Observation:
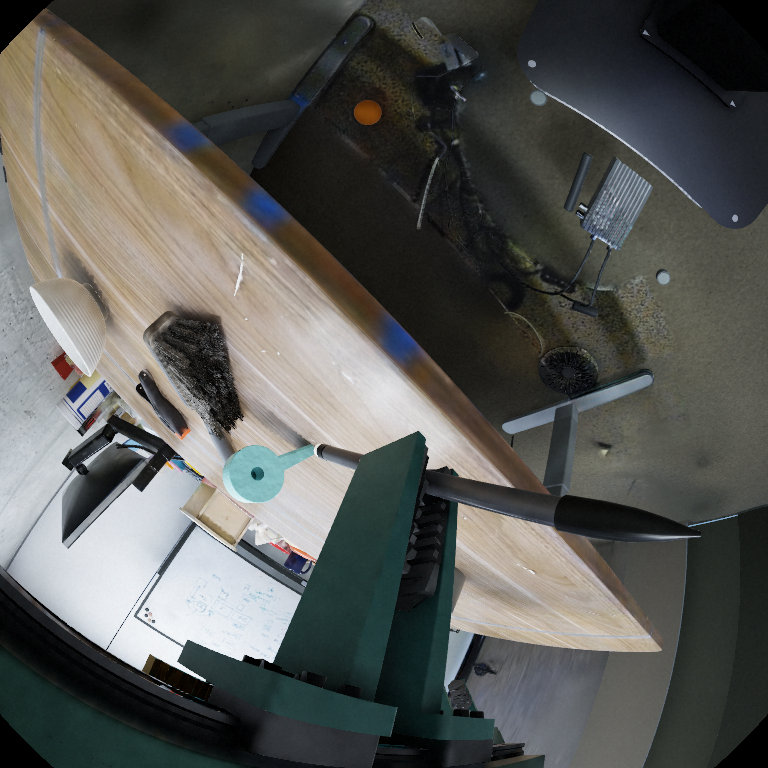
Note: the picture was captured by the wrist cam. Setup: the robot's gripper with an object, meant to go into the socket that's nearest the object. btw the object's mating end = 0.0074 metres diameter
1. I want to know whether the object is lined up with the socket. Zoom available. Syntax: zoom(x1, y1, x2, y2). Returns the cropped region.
zoom(190, 380, 360, 550)
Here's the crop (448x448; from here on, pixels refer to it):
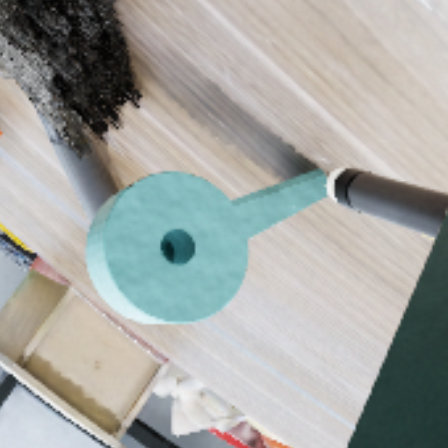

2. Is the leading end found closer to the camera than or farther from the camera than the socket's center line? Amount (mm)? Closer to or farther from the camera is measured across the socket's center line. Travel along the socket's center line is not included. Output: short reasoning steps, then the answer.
Leading end at [339, 184], socket at [178, 247]
Gap along the axis ≈ 116.9 mm
Pushed straight in, it lands at [171, 240]
Its miss has a component of 4.7 px closer to the camera
Scale that way ≈ 3.16 px/mm
Offset = 4.7 / 3.16 = 1.5 mm
So: Closer, 1.5 mm

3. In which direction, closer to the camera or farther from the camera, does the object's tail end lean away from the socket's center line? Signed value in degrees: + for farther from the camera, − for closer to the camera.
-5

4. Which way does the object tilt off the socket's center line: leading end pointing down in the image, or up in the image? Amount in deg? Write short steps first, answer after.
Leading end at [339, 184]
30 mm back along its center line: [422, 209]
If it were straight, that would be at [422, 155]
The difference has a component of 51.2 px down in the image
At about 6.38 px/mm, that's 51.2 / 6.38 = 8.0 mm
Its tail end leans asin(8.0 / 30) = 15° that way, so its leading end points up in the image
So: Up, 15°

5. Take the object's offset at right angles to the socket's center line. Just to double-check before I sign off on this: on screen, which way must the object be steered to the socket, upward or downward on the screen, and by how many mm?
Downward, 2.5 mm

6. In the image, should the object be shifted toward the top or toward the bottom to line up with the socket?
Toward the bottom

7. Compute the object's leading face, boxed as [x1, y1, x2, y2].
[324, 167, 354, 200]

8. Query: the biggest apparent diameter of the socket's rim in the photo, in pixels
36 px

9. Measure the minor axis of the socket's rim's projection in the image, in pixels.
34 px

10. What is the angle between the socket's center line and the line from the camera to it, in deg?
17°

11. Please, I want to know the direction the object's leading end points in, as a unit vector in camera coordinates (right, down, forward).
[-0.59, 0.03, 0.81]
